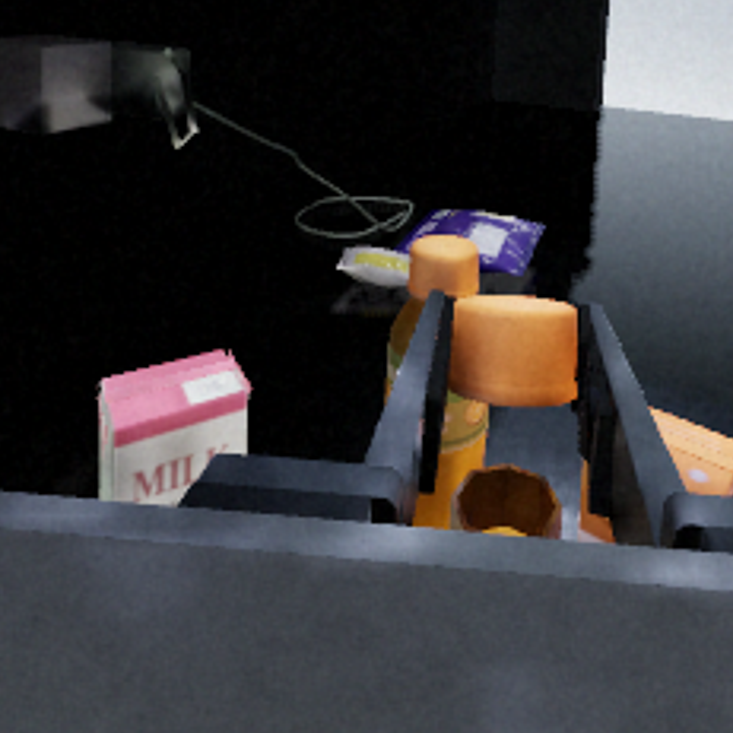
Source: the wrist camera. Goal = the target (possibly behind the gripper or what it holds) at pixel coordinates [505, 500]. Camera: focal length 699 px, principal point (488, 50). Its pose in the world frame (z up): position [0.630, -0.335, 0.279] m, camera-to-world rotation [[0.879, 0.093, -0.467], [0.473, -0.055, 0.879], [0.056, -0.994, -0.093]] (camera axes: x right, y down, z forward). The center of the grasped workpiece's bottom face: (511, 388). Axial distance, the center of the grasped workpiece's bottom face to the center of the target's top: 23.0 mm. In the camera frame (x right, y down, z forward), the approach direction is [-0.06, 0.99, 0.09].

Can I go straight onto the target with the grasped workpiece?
No. Swing the grasped workpiece's back end 18 deg towards the camera, pivoting on its bottom. Move the grasped workpiece 6.8 mm towards the camera. Then guide it straight on.
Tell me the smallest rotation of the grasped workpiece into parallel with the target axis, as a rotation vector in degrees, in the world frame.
[16, 8, 0]
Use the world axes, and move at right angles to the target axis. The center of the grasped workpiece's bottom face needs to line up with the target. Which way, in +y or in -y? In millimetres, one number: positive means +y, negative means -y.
-6.1
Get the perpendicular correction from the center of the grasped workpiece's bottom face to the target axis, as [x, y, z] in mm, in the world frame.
[3.0, -6.1, 0.0]
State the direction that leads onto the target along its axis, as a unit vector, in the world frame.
[0.00, 0.00, -1.00]
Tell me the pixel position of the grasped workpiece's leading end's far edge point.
(513, 372)
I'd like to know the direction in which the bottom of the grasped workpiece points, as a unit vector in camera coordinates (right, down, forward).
[-0.05, 0.98, -0.21]
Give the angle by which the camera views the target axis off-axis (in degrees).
52
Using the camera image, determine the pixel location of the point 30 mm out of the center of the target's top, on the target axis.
(513, 376)
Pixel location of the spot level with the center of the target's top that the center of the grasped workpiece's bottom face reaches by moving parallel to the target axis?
(506, 479)
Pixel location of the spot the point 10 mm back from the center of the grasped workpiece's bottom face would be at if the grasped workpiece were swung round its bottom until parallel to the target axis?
(514, 347)
